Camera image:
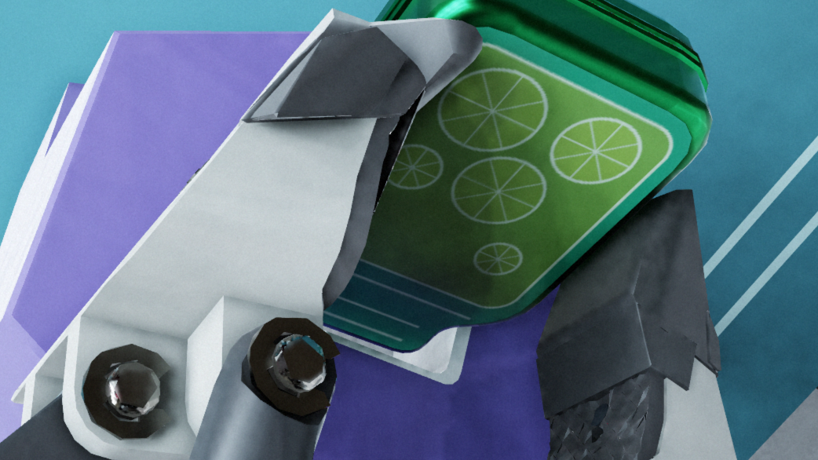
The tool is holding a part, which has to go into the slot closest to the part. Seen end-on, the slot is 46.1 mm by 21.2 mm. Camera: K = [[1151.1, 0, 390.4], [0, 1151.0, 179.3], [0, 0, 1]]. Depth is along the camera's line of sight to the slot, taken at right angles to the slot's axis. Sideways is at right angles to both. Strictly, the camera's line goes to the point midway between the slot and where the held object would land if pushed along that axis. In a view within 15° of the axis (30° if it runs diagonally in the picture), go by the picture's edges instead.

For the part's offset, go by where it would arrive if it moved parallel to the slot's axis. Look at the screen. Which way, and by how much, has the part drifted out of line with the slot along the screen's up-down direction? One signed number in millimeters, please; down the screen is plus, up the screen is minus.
+4.3 mm

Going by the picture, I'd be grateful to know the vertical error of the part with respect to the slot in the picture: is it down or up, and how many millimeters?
Down, 4.3 mm

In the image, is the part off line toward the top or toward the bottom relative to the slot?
Toward the bottom

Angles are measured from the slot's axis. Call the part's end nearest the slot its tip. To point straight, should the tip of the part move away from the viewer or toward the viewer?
away

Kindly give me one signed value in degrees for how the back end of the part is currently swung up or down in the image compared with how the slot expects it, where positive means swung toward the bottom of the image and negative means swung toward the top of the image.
-7°

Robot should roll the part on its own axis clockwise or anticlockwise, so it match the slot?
clockwise

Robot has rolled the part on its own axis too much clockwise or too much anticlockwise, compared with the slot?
anticlockwise
